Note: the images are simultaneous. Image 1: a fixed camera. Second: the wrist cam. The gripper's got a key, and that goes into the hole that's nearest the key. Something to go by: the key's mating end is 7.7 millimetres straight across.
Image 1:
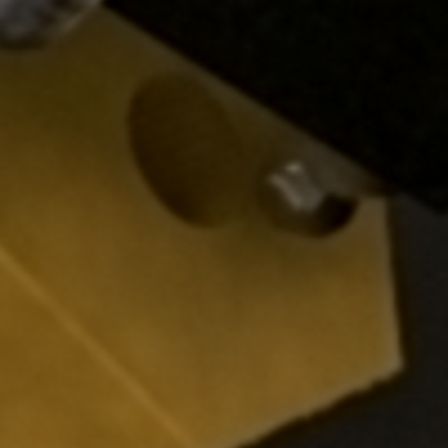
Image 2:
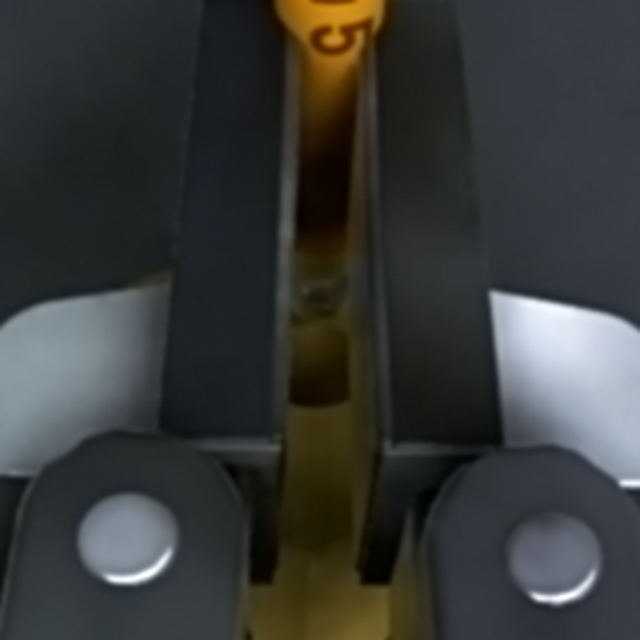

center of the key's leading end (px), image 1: (283, 205)
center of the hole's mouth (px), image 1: (189, 150)
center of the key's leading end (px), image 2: (316, 299)
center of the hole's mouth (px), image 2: (312, 364)
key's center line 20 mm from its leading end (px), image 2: (322, 156)
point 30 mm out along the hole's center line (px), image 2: (324, 76)
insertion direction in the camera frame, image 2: [0.00, 0.78, 0.62]
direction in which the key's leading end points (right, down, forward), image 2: [0.01, 0.60, 0.80]
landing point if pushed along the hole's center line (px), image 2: (315, 319)
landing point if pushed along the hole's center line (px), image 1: (250, 216)
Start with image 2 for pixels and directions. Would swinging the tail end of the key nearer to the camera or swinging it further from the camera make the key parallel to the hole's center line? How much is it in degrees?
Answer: 14° further
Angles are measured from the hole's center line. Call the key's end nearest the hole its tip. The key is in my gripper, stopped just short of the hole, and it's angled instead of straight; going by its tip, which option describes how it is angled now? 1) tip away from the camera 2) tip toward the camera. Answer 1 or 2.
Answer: 1
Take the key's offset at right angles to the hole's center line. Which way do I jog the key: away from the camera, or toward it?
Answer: toward
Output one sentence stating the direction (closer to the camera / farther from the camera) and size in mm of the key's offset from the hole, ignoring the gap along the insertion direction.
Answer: The key is 6.2 mm farther from the camera.
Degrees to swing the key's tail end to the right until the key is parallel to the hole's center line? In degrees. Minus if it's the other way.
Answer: 0
